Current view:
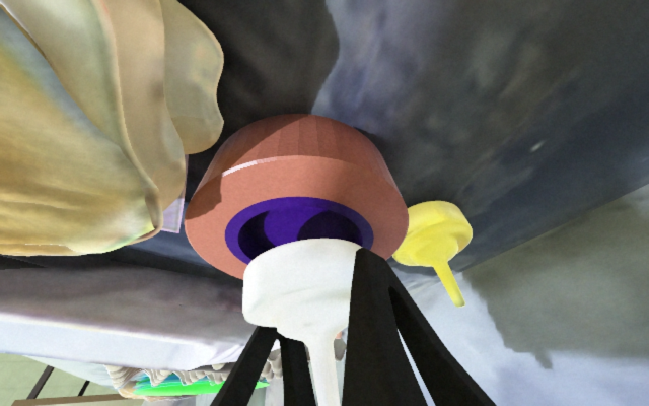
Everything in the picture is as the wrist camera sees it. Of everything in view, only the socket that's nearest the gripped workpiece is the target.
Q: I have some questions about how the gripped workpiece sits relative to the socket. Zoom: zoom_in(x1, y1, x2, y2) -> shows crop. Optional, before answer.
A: zoom_in(160, 126, 440, 406)
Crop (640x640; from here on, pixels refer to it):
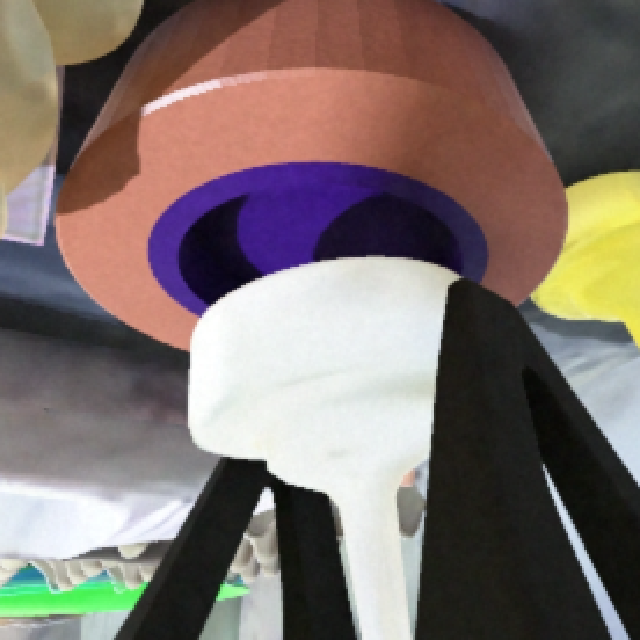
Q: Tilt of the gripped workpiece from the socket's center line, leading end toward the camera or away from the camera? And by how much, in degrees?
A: 3° toward
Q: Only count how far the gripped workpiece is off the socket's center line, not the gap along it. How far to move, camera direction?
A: 4.0 mm toward the camera.
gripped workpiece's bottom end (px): (343,326)
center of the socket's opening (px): (326,275)
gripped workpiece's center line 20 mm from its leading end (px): (359,437)
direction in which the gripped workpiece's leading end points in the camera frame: [-0.18, -0.75, 0.63]
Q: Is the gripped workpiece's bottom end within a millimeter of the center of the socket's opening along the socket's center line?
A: no
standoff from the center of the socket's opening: 9.5 mm
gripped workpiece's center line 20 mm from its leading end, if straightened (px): (345,437)
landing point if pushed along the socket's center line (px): (341,284)
